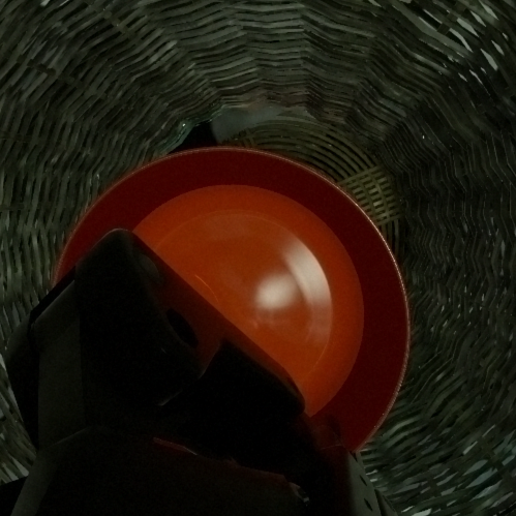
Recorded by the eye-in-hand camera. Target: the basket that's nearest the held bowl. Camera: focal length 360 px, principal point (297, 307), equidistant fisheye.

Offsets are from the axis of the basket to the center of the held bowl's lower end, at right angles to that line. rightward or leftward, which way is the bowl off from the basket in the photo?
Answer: leftward
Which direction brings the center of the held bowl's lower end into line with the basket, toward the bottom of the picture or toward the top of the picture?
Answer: Up
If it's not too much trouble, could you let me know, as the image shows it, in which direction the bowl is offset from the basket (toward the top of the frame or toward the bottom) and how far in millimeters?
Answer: Toward the bottom of the frame, 18.7 mm
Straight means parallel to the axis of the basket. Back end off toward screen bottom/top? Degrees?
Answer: Toward screen top, 5°
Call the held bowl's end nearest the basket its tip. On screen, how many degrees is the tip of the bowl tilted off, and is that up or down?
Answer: 5°, down
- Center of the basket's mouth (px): (259, 259)
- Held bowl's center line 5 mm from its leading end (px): (231, 318)
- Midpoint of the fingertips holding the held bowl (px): (322, 449)
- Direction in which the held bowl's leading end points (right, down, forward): [-0.07, -0.21, 0.98]
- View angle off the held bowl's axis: 14 degrees
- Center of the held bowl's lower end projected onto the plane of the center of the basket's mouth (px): (239, 298)
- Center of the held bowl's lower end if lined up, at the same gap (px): (255, 270)
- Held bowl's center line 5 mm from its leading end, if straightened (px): (231, 319)
